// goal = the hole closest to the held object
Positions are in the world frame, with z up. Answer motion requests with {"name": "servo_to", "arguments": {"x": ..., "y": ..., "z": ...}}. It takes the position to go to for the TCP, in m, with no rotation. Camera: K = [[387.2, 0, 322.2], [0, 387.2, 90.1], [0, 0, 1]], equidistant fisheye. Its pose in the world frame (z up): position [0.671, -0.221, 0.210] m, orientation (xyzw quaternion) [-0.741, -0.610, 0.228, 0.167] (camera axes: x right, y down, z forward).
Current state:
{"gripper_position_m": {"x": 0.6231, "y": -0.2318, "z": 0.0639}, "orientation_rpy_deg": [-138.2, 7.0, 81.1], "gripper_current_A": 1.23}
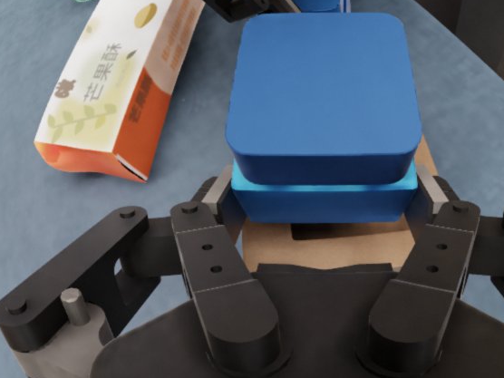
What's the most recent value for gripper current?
1.23 A

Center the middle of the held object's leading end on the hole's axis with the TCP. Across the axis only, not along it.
{"name": "servo_to", "arguments": {"x": 0.6259, "y": -0.2167, "z": 0.0595}}

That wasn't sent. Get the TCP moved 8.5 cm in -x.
{"name": "servo_to", "arguments": {"x": 0.5381, "y": -0.2318, "z": 0.0639}}
